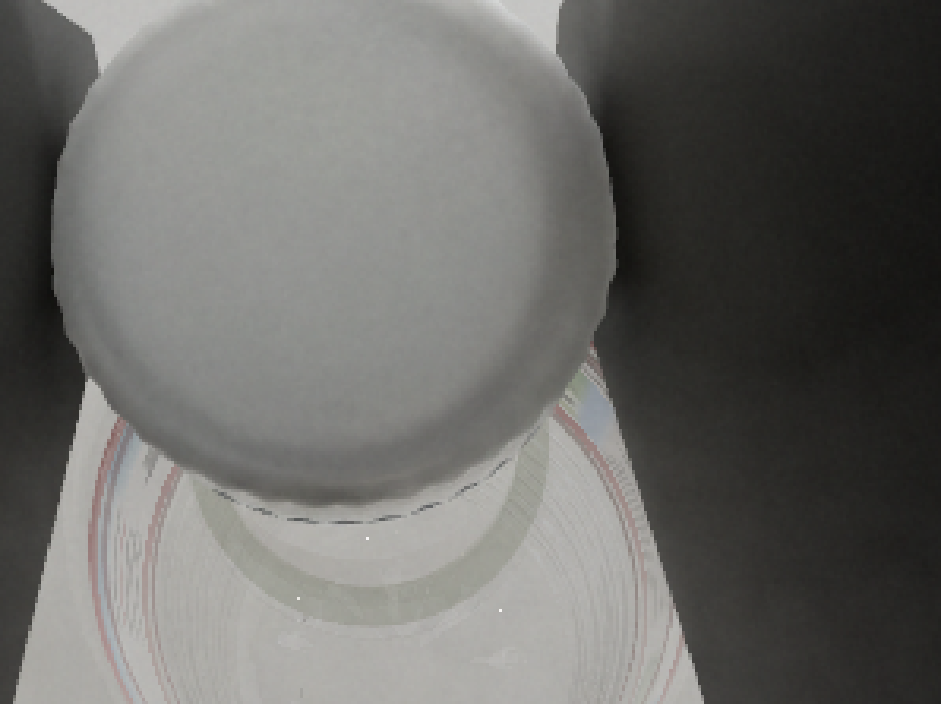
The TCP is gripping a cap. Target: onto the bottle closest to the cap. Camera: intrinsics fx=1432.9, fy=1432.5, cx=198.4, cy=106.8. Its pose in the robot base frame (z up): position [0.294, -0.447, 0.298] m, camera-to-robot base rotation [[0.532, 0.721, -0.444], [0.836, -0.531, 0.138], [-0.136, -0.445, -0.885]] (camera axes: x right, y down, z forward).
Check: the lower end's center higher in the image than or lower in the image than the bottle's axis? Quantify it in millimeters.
0.1 mm higher
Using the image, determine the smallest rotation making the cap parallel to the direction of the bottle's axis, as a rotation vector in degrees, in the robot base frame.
[-4, -7, 0]
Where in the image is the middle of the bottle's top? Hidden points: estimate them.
(364, 432)
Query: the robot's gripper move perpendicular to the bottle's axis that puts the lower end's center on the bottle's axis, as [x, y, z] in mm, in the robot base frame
[0.2, 0.2, 0.0]
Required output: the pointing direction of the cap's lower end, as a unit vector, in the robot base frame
[-0.13, 0.07, -0.99]
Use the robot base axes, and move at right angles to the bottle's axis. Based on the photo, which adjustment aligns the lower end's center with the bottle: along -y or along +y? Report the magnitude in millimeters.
0.2 mm +y
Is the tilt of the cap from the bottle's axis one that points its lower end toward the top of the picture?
Yes
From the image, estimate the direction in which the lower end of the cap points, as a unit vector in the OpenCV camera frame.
[0.13, 0.31, 0.94]
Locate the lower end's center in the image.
(337, 269)
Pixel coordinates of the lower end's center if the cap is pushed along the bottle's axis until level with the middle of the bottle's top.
(360, 431)
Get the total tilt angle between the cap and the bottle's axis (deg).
8.4
